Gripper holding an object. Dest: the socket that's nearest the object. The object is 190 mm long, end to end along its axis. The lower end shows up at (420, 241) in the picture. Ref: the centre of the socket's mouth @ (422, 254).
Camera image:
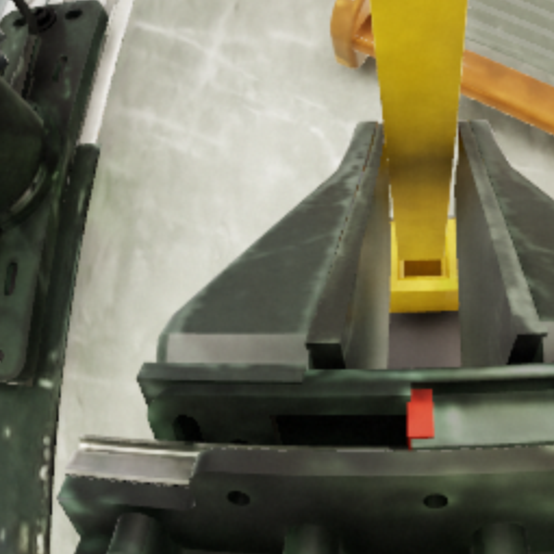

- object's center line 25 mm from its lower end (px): (420, 211)
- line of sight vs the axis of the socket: 18.3°
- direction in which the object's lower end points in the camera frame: [0.03, 0.35, 0.94]
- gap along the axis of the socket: 22.1 mm
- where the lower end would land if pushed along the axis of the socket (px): (421, 262)
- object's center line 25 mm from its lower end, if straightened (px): (419, 211)
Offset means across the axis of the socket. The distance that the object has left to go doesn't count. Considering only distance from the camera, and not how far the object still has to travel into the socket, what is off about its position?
It is too close to the camera
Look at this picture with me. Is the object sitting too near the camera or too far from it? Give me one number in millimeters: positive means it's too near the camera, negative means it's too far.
+2.9 mm
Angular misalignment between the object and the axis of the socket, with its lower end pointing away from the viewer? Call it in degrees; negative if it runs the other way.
0.1
